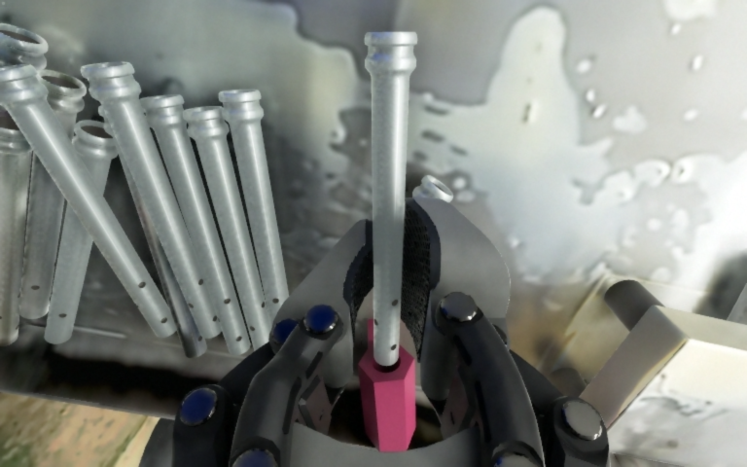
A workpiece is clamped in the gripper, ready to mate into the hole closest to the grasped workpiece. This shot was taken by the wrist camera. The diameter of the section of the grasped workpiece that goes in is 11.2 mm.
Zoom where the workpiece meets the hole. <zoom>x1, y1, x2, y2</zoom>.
<zoom>340, 290, 450, 400</zoom>
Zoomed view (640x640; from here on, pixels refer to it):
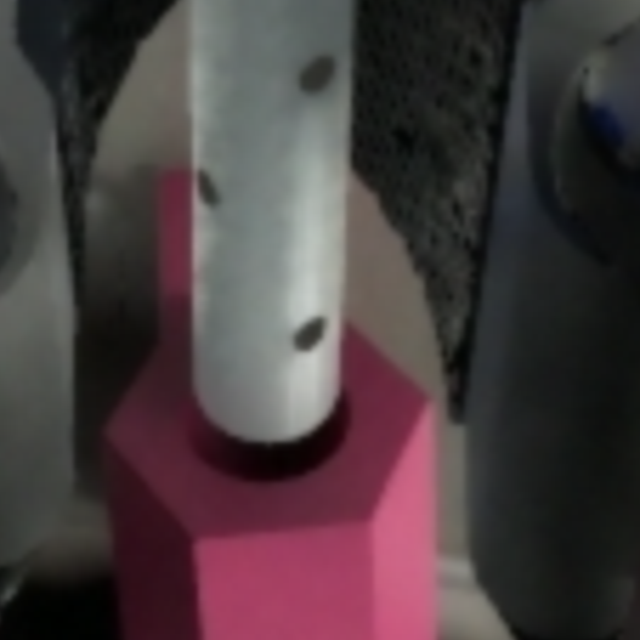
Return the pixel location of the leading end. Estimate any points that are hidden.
(266, 388)
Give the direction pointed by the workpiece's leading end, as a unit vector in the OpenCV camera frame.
[0.01, 0.87, 0.49]
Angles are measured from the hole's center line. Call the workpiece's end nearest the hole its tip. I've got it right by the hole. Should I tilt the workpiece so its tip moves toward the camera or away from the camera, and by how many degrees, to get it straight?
Tip toward the camera, 2°
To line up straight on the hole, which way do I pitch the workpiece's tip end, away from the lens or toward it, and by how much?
Toward the lens, 2°
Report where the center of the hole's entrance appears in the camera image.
(266, 414)
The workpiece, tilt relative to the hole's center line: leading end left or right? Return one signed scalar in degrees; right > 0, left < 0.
-3
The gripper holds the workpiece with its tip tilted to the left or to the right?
The tip is tilted to the left.
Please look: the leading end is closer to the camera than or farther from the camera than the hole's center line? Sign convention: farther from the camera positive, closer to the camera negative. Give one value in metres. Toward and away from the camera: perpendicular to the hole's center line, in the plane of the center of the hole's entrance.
0.0019
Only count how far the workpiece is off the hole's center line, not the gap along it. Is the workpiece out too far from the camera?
Yes
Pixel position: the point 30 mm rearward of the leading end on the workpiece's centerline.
(271, 88)
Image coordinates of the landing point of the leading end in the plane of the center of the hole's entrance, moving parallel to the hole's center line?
(266, 394)
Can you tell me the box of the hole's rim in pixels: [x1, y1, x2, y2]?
[181, 350, 351, 482]
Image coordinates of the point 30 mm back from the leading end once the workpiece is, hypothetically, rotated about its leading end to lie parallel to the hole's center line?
(246, 79)
